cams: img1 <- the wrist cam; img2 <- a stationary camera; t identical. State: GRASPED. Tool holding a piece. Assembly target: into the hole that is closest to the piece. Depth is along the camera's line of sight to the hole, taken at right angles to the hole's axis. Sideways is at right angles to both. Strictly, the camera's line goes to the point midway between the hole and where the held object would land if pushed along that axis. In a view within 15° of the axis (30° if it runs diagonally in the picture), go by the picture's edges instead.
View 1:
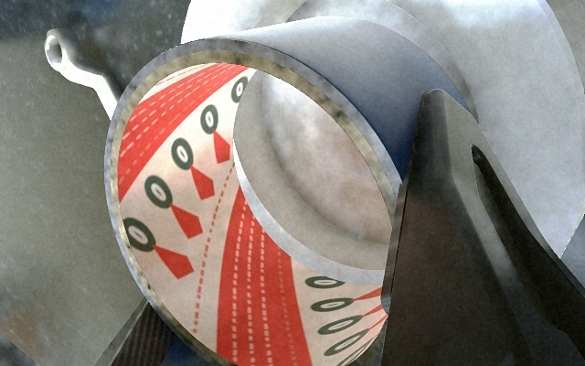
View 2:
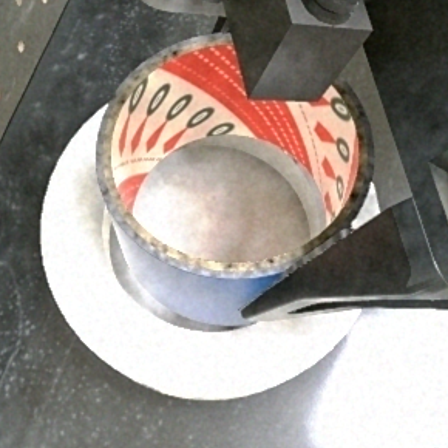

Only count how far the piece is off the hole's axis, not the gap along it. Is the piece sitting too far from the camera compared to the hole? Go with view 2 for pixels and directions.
Yes
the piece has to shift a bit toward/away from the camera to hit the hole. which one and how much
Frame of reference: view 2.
toward, 0.9 mm
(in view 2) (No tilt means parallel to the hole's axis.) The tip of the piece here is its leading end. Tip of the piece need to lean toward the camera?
No
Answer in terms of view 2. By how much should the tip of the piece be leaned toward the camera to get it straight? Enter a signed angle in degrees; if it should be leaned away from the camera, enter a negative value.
-6°
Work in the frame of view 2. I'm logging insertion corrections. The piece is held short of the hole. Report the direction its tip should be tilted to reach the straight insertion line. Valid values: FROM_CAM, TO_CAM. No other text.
FROM_CAM
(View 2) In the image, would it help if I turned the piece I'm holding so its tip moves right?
No
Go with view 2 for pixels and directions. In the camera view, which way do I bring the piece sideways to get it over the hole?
To the left
